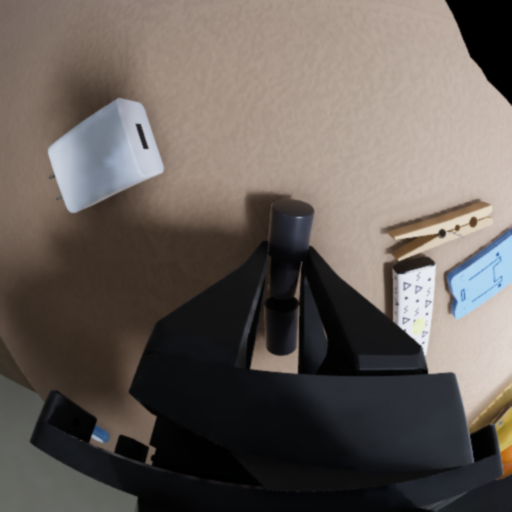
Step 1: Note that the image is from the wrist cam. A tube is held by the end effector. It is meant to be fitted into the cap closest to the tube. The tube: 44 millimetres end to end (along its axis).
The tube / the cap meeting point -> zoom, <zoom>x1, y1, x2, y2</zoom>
<zoom>190, 160, 350, 320</zoom>
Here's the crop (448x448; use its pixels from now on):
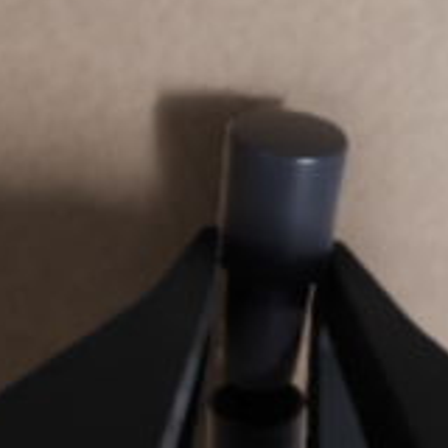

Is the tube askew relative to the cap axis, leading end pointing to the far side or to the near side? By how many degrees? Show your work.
If it were straight, the tube would be seen about 59° from end-on
It's seen about 49° from end-on
Its rear end leans 59 - 49 = 10° to the near side, so its leading end points to the far side
Answer: Far side, 10 degrees

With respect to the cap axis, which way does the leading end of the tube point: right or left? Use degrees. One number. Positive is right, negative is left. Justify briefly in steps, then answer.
Leading end at [257, 365]
30 mm back along its center line: [278, 214]
If it were straight, that would be at [256, 199]
The difference has a component of 21.6 px right
At about 6.5 px/mm, that's 21.6 / 6.5 = 3.3 mm
Its rear end leans asin(3.3 / 30) = 6° that way, so its leading end points left
Answer: -6
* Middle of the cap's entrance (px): [256, 399]
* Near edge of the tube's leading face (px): [256, 391]
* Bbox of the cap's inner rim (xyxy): [212, 376, 299, 424]
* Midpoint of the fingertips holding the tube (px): [268, 263]
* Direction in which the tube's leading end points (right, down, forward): [-0.05, 0.83, 0.56]
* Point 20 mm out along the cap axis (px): [256, 298]
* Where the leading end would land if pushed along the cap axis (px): [257, 400]
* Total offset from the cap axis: 0.2 mm
